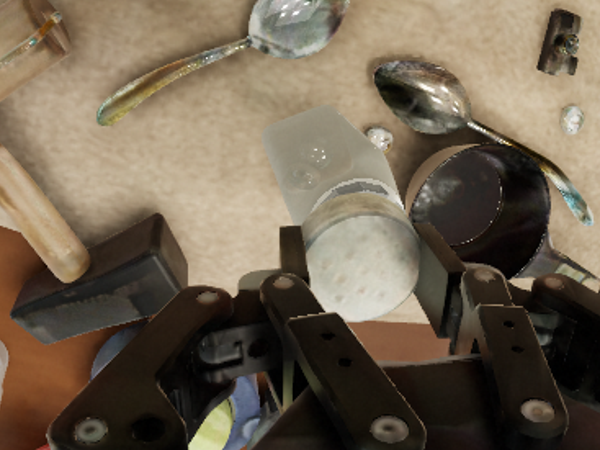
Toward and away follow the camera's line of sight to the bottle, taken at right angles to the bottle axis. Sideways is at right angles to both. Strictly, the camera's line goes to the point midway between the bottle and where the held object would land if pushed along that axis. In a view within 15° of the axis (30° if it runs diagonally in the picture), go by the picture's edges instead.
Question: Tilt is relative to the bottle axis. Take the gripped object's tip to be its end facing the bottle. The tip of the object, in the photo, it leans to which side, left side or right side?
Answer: right
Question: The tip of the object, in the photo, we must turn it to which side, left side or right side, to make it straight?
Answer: left
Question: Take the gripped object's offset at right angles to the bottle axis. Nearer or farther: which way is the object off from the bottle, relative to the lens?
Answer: Nearer
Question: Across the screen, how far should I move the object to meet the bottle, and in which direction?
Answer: 4.6 mm to the right
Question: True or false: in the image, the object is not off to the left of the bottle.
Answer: False
